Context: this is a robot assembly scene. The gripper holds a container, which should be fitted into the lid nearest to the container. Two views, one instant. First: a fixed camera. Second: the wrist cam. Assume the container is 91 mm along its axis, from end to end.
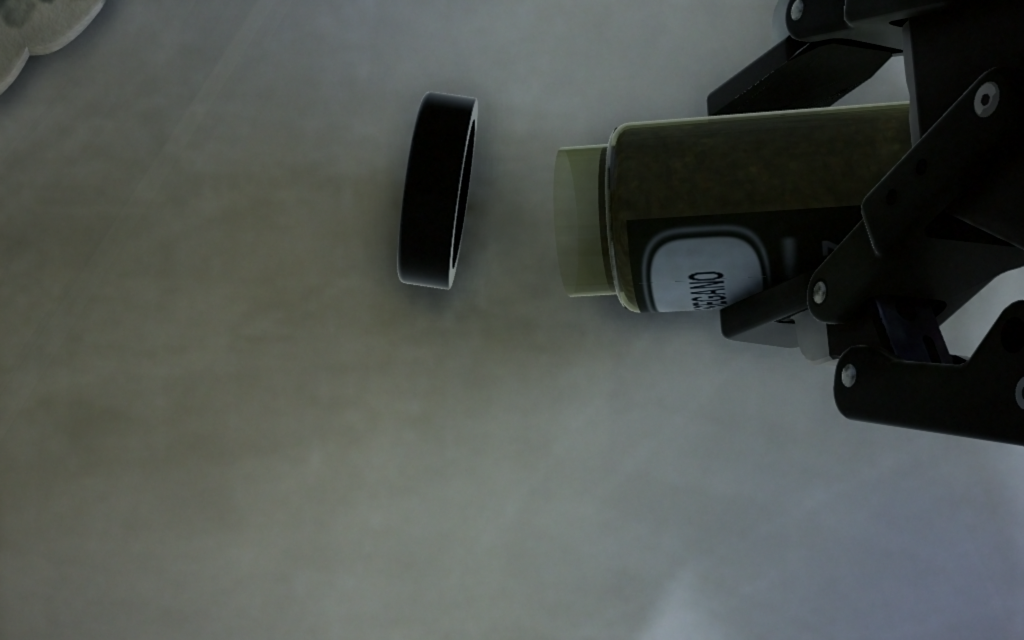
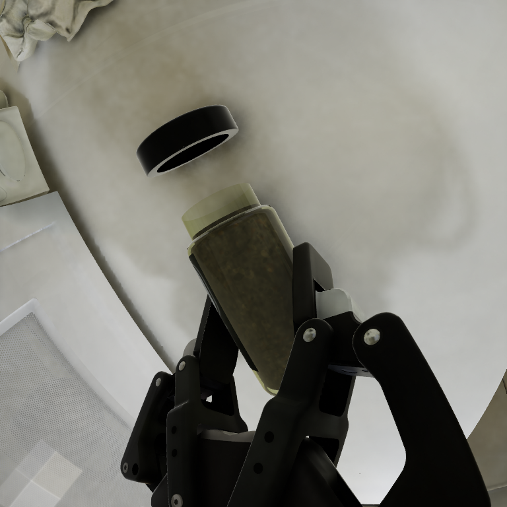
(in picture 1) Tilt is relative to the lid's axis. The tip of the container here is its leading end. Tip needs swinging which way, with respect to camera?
Toward the camera.

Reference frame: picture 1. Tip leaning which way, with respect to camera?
Away from the camera.

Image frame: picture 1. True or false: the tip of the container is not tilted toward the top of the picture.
True

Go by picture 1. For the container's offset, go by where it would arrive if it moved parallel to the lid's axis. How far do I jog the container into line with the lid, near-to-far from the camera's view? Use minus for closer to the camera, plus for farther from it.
-1.3 mm

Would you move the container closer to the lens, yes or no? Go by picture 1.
Yes

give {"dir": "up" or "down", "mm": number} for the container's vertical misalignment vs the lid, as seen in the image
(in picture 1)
{"dir": "down", "mm": 3.0}

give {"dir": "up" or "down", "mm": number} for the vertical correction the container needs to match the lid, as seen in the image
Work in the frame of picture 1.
{"dir": "up", "mm": 3.0}
